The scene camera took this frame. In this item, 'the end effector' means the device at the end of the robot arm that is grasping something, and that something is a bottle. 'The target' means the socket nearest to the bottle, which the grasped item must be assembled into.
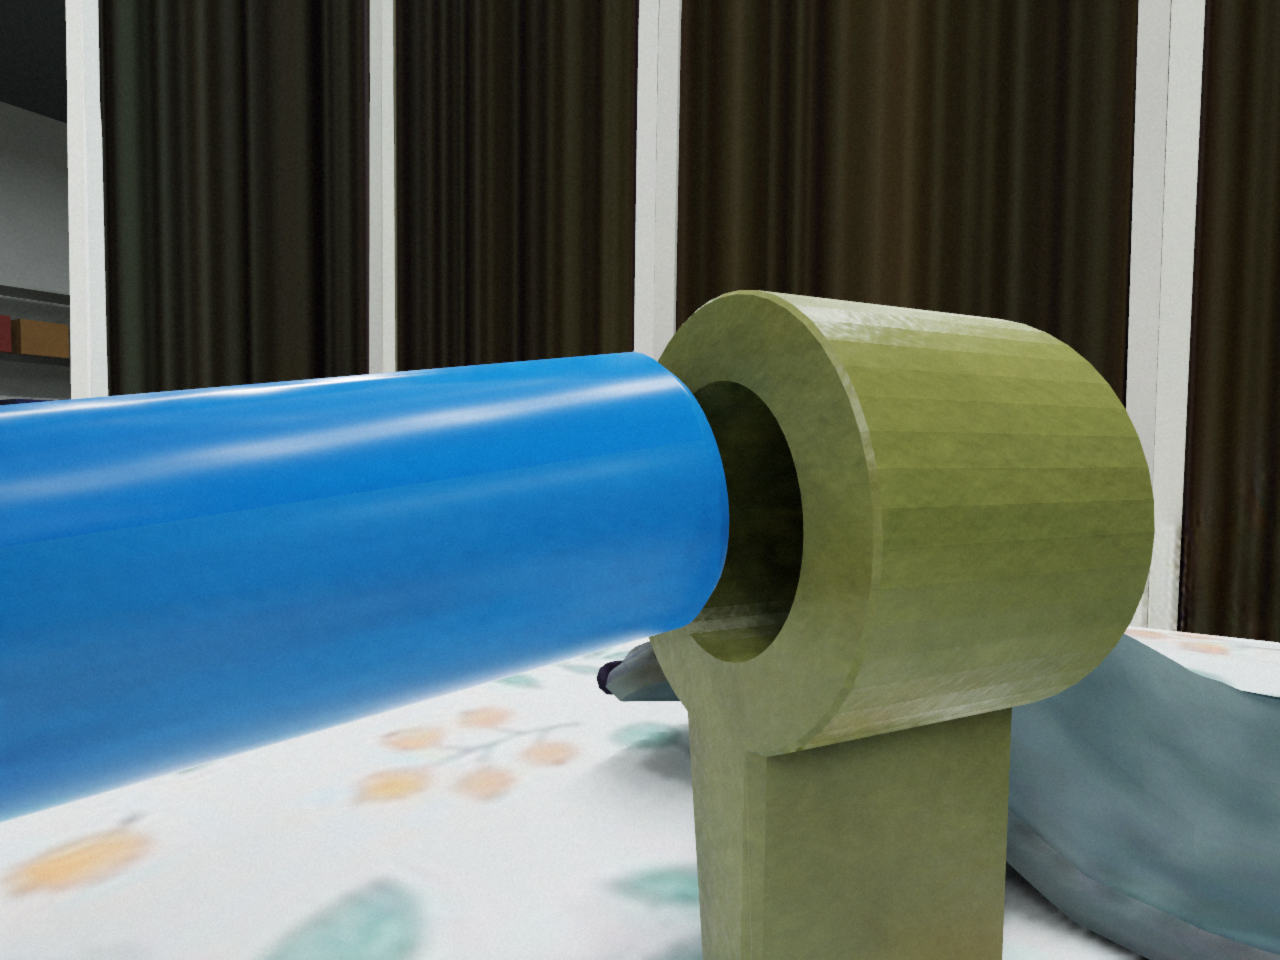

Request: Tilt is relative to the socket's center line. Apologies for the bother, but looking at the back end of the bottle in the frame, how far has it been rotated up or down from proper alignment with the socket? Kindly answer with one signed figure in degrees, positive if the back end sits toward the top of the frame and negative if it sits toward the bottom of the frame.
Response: -8°

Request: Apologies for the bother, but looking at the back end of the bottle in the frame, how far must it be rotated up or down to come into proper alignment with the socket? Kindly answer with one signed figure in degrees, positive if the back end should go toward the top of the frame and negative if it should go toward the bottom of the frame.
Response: +8°

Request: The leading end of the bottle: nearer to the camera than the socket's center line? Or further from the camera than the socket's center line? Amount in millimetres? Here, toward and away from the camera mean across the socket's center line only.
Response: 2.3 mm further

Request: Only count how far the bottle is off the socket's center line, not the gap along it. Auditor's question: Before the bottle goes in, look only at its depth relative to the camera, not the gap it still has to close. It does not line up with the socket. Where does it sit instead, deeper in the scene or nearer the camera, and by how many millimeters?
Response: Deeper in the scene, 2.3 mm

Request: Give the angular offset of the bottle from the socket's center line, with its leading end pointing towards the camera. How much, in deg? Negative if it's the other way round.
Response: -1

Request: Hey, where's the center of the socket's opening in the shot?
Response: (716, 520)

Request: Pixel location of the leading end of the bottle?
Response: (660, 488)

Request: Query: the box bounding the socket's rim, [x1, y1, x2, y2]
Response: [655, 380, 803, 662]

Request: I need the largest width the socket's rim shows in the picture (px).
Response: 282

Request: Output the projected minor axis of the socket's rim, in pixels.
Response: 146

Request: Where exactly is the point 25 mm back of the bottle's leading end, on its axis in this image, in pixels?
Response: (467, 523)

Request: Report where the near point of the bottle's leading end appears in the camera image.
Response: (731, 482)

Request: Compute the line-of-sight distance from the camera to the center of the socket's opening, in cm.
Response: 9.4 cm

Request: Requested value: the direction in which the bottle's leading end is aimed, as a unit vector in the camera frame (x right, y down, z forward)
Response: [0.89, -0.15, 0.44]

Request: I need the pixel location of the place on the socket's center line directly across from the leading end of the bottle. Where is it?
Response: (669, 521)

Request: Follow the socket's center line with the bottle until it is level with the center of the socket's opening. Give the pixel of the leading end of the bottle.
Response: (706, 487)

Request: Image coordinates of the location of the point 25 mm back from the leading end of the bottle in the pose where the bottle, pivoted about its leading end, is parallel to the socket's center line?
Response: (463, 491)
